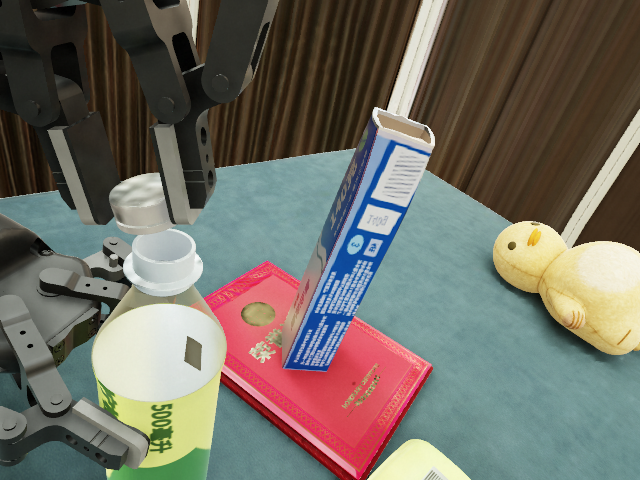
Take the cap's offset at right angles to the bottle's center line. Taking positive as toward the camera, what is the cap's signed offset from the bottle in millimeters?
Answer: -2.5 mm

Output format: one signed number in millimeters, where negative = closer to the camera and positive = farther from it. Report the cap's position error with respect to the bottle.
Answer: 2.5

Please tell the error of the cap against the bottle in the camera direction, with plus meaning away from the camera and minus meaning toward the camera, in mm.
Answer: +2.5 mm

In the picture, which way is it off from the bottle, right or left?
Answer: left

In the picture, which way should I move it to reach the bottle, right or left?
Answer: right

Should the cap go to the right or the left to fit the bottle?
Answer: It should go to the right.

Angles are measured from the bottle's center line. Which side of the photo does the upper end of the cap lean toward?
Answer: The left.
